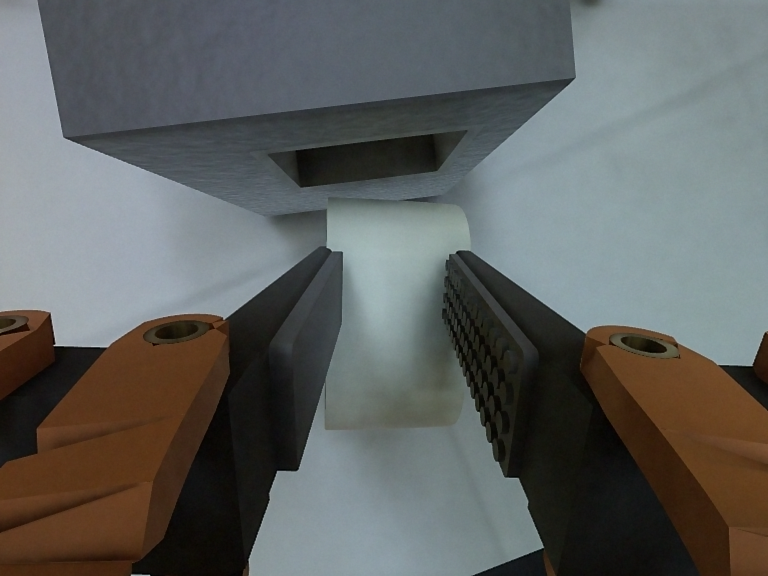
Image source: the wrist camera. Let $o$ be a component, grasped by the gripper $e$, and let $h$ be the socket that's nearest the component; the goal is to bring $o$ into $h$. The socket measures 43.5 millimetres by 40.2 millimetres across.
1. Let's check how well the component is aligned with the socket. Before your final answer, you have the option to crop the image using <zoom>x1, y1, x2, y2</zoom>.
<zoom>160, 10, 570, 420</zoom>
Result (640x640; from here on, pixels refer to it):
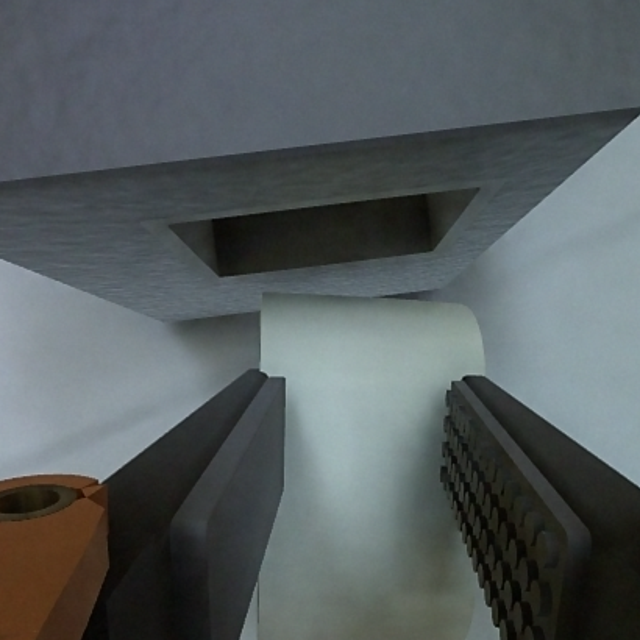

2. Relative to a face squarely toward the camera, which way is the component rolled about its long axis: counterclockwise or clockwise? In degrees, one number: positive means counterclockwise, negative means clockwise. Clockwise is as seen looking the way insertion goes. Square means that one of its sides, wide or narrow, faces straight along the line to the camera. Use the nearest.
-10

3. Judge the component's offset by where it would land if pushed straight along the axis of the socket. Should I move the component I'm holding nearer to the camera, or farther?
I should move it nearer.

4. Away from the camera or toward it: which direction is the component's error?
Away from the camera.

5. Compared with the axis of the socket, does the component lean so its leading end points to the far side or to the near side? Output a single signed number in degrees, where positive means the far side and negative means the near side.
0

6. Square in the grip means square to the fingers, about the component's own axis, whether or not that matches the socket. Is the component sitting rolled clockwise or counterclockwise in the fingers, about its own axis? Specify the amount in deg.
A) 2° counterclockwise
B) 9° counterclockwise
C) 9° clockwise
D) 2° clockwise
C

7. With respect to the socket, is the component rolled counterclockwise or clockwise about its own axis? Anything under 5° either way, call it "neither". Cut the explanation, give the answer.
Clockwise
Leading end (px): (361, 298)
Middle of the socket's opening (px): (325, 240)
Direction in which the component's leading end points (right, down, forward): [0.03, -1.00, -0.09]
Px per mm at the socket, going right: 5.9
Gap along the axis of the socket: 7 mm
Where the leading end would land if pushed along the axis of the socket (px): (357, 265)
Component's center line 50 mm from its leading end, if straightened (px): (389, 529)
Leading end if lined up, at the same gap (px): (331, 281)
